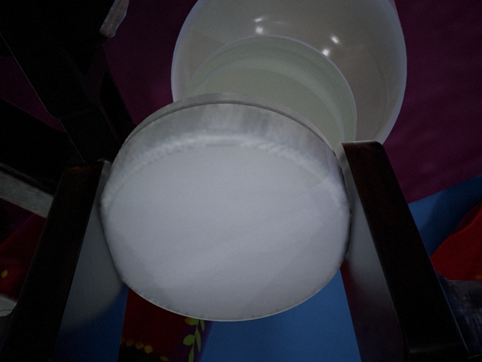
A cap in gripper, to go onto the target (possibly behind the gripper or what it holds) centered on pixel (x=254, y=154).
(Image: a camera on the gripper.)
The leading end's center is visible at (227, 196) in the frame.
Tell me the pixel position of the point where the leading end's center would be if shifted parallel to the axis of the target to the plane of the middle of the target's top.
(245, 154)
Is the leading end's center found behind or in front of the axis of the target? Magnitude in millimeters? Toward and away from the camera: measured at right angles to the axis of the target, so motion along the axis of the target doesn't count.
0.6 mm behind
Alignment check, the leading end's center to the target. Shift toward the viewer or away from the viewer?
toward
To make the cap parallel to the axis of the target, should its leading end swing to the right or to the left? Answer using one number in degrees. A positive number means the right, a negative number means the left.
13
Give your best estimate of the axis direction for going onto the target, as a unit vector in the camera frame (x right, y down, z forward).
[0.20, -0.48, 0.86]
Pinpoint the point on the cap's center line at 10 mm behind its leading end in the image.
(225, 236)
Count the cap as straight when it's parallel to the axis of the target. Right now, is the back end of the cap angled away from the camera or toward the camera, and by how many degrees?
Away from the camera, 3 degrees
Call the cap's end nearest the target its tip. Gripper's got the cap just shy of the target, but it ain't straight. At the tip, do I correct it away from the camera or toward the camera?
Away
